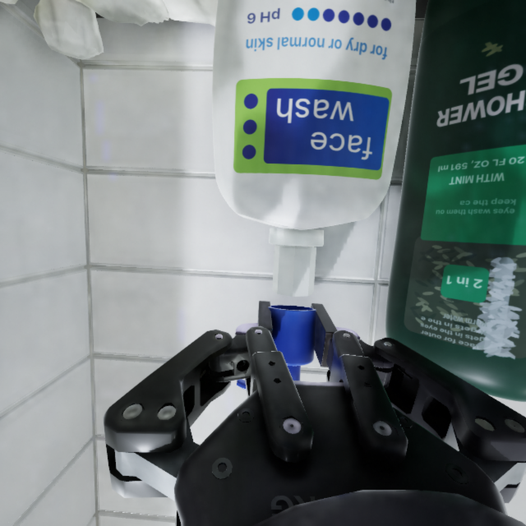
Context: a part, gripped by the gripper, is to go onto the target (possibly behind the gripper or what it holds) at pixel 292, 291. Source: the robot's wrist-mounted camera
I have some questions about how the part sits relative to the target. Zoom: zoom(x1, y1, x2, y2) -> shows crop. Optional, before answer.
zoom(210, 260, 350, 400)
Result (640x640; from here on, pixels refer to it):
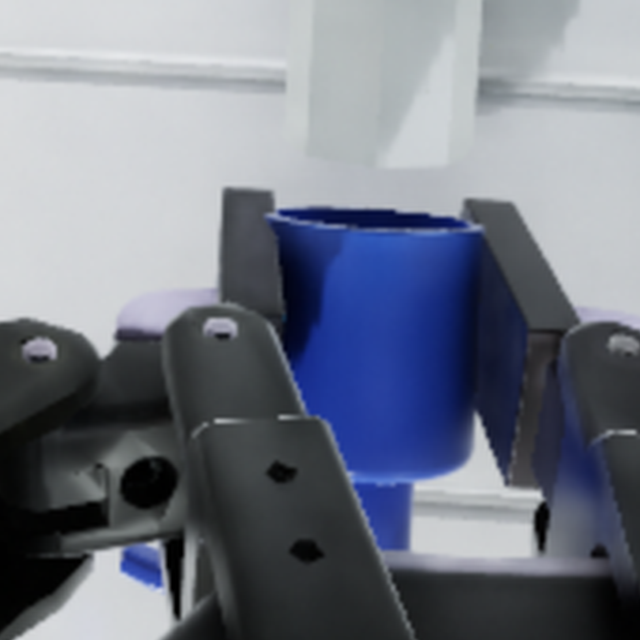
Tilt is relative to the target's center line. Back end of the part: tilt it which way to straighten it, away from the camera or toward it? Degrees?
Away from the camera, 10.3°
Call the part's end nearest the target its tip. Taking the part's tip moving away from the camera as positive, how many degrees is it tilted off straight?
10.3°
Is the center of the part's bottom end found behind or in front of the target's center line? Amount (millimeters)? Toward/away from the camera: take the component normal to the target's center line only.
Hard to tell from this view: probably between 4.0 mm in front and 7.0 mm behind. A closer look or another angle would help.
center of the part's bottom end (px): [372, 218]
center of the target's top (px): [377, 145]
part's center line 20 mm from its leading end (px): [365, 366]
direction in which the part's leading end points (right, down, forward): [0.05, -1.00, 0.06]
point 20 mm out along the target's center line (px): [368, 288]
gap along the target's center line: 10.1 mm
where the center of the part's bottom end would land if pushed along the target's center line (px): [376, 145]
